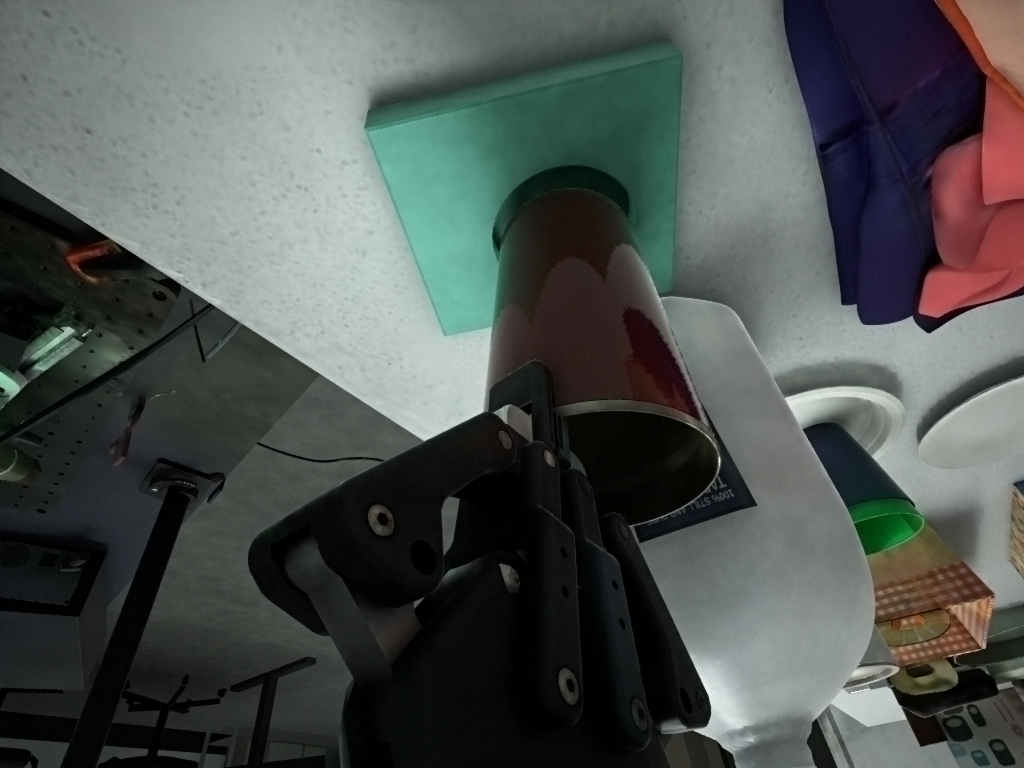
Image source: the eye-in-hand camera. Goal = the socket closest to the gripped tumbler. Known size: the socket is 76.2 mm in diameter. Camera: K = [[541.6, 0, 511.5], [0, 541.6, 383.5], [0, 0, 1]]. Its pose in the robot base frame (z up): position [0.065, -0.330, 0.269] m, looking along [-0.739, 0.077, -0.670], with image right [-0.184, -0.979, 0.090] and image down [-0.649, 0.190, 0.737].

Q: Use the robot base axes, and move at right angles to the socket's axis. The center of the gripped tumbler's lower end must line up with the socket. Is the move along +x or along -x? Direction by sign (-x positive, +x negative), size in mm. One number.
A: -3

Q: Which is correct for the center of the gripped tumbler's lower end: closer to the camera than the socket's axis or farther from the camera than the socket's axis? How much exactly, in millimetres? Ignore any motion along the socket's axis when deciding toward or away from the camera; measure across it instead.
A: Farther, 3 mm

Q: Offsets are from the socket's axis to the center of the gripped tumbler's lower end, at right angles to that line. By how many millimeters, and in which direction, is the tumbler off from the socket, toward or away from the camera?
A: 3 mm away from the camera

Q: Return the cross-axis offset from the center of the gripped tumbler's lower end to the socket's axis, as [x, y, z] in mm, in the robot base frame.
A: [3.3, -0.4, 0.0]

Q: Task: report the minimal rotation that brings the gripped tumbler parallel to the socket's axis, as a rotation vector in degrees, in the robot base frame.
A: [5, 2, 0]

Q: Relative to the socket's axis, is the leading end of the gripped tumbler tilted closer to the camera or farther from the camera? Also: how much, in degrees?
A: Closer, 1°

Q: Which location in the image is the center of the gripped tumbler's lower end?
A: (565, 245)

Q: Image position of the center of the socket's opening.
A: (564, 235)

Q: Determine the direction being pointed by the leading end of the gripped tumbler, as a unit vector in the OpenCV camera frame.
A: [-0.02, -0.77, 0.63]

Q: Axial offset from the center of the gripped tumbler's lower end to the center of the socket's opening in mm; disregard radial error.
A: 5 mm

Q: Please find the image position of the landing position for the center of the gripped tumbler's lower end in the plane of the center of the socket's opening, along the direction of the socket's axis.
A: (564, 240)
